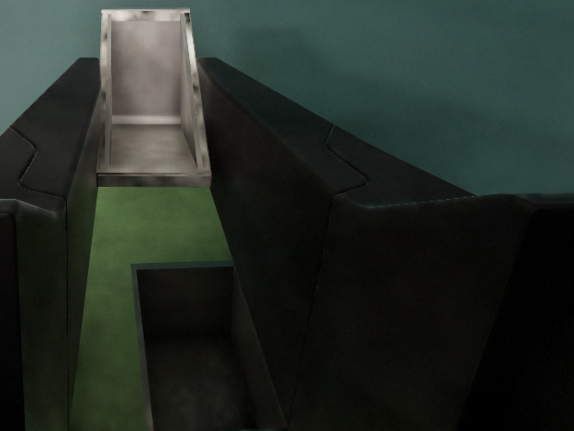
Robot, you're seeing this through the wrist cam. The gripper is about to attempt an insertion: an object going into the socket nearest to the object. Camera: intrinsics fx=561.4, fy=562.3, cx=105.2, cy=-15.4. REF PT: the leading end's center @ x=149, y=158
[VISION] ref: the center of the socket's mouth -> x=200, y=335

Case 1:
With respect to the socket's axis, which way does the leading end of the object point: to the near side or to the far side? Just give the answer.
near side

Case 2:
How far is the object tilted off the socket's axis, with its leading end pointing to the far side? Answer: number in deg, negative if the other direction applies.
-12

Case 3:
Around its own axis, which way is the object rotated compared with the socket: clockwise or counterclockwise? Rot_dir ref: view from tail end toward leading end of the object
clockwise

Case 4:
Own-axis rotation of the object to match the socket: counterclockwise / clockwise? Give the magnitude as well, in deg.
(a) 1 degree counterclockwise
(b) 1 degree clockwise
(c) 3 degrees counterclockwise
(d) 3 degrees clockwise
c
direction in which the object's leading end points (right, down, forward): [0.01, 1.00, 0.01]

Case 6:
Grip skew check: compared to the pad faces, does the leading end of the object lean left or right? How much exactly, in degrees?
1 degree right

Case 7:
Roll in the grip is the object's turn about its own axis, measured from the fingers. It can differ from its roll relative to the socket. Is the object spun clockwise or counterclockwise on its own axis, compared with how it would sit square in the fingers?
clockwise
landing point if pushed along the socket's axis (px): x=149, y=268

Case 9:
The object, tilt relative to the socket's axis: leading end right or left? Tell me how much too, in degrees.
1 degree right

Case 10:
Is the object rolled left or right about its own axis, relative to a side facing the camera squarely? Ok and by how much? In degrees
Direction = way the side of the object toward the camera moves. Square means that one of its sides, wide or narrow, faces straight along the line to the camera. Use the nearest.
3 degrees right

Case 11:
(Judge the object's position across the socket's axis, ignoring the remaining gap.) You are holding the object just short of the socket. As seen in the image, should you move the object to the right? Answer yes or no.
Yes

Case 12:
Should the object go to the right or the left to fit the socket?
It should go to the right.

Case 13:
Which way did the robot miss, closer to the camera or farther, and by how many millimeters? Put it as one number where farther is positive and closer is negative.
+15.0 mm
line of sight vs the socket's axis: 45 degrees
